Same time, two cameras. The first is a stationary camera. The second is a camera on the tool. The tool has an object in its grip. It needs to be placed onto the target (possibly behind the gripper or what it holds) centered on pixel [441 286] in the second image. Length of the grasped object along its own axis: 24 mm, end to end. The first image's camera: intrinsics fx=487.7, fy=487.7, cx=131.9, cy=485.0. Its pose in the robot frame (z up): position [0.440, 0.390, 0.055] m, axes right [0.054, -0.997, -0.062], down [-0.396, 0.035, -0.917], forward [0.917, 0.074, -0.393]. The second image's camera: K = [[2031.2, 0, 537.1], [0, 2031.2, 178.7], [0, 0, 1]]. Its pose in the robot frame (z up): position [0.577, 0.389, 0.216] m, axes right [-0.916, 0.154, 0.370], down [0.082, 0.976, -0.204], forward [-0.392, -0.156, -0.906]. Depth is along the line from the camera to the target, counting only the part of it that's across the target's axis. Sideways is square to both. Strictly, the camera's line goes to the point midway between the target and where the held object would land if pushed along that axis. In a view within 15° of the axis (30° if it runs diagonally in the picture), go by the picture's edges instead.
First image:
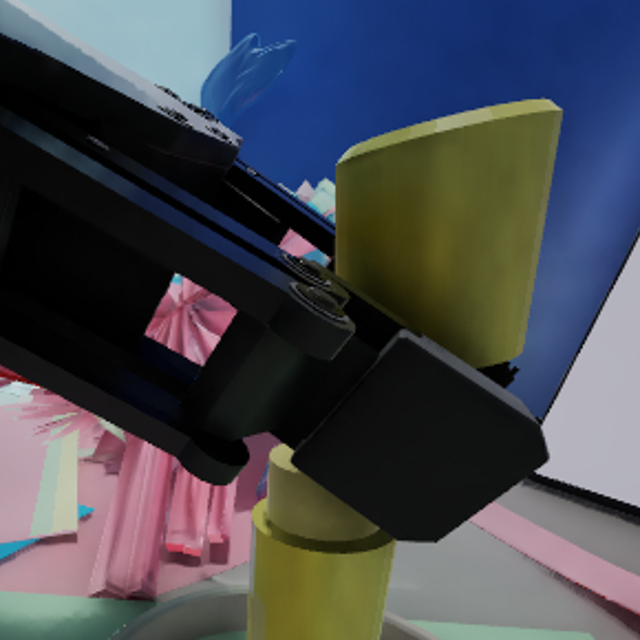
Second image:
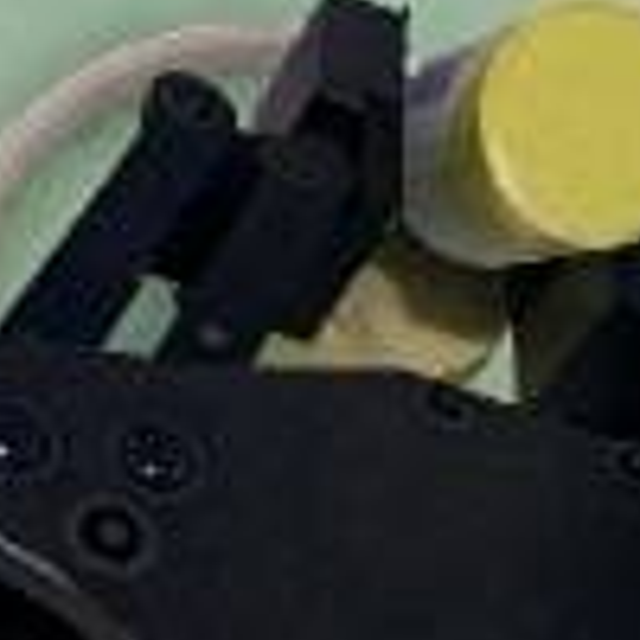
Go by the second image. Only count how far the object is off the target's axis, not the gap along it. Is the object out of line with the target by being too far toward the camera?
No
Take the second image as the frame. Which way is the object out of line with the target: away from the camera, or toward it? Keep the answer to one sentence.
It is out of line away from the camera.
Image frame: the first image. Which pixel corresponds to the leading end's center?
(421, 352)
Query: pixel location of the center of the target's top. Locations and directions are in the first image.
(327, 456)
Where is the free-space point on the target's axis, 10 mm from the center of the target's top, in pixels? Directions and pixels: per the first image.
(334, 387)
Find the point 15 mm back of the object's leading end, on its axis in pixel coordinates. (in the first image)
(432, 222)
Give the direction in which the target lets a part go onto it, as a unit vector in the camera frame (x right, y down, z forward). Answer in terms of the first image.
[0.06, 0.92, 0.39]
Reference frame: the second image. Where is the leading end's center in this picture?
(486, 154)
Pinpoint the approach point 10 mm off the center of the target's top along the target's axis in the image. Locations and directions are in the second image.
(476, 269)
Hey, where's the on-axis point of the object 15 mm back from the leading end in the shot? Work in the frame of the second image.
(555, 134)
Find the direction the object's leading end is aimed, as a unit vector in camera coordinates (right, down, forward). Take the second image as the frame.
[-0.42, 0.11, 0.90]
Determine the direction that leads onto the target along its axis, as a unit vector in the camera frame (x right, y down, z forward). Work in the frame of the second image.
[-0.37, 0.20, 0.91]
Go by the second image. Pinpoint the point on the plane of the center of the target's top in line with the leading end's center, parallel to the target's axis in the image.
(437, 185)
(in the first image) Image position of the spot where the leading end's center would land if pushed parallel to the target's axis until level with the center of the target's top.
(404, 456)
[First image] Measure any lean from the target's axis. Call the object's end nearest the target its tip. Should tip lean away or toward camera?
toward
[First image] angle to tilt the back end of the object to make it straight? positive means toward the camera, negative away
-4°
